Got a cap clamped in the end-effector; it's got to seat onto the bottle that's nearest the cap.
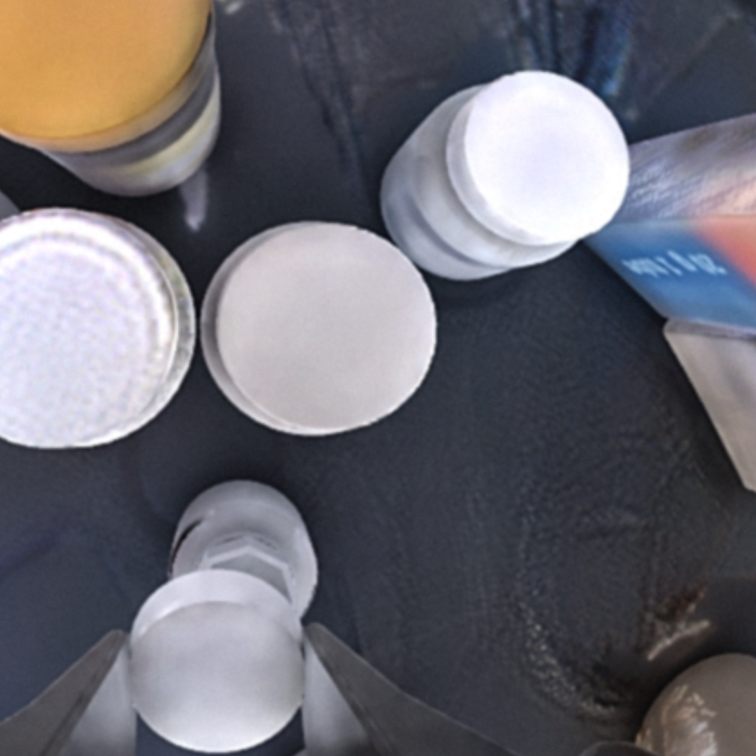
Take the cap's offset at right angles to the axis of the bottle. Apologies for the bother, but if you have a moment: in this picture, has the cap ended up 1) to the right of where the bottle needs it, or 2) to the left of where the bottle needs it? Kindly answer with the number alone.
2

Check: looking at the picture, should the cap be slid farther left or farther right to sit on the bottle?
Farther right

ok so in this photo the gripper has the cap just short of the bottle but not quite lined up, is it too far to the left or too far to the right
too far to the left

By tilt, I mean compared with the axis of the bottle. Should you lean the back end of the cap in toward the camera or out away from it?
toward

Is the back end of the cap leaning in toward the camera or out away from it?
away

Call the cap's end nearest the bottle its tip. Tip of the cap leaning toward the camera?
Yes

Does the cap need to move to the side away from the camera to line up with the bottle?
Yes

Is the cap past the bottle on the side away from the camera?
No
